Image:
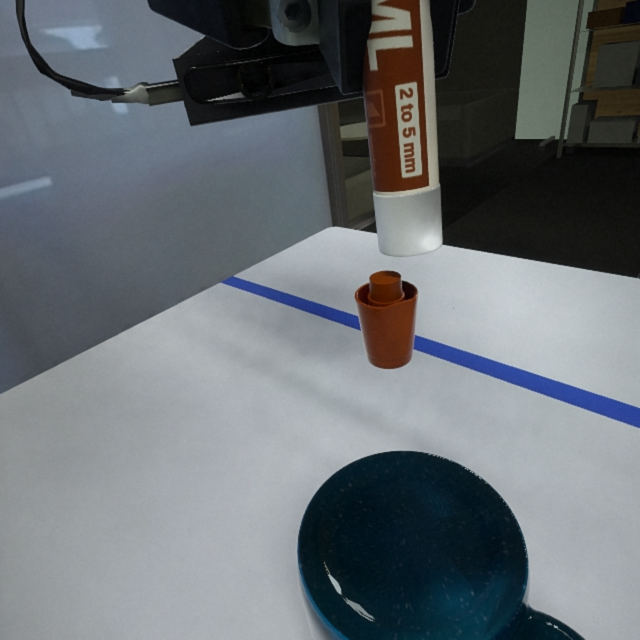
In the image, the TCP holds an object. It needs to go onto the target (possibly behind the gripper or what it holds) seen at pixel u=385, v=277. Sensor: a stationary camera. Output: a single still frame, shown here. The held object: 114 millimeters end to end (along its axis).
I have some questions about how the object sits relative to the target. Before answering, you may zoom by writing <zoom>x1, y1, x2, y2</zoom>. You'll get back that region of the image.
<zoom>290, 100, 490, 300</zoom>
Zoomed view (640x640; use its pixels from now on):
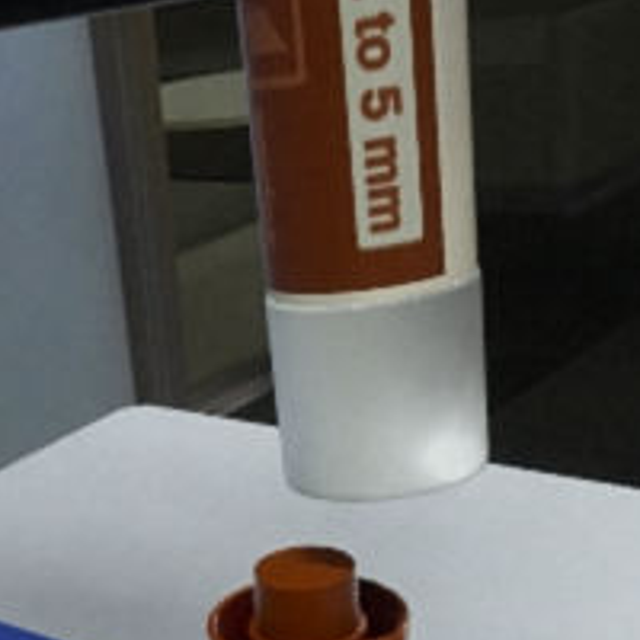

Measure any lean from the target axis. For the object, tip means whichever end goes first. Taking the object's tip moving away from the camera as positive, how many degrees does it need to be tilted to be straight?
5°

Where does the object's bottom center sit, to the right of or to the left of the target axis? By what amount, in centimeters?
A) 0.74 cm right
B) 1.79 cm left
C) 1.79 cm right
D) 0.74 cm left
A

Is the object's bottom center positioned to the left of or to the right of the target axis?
right
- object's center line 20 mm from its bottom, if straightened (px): (380, 241)

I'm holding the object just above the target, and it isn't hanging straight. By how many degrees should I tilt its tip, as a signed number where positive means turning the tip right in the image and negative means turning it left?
-3°

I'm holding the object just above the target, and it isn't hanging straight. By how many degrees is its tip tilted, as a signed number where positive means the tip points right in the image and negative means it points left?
3°
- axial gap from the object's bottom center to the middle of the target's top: 0.74 cm
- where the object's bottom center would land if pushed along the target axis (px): (386, 545)

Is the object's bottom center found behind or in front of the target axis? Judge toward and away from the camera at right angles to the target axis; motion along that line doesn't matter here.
behind
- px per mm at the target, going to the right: 11.2
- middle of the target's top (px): (304, 566)
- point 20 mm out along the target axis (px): (292, 350)
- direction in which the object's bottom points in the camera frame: [0.16, 0.89, 0.43]
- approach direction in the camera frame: [0.12, 0.85, 0.51]
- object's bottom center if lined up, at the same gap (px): (300, 491)
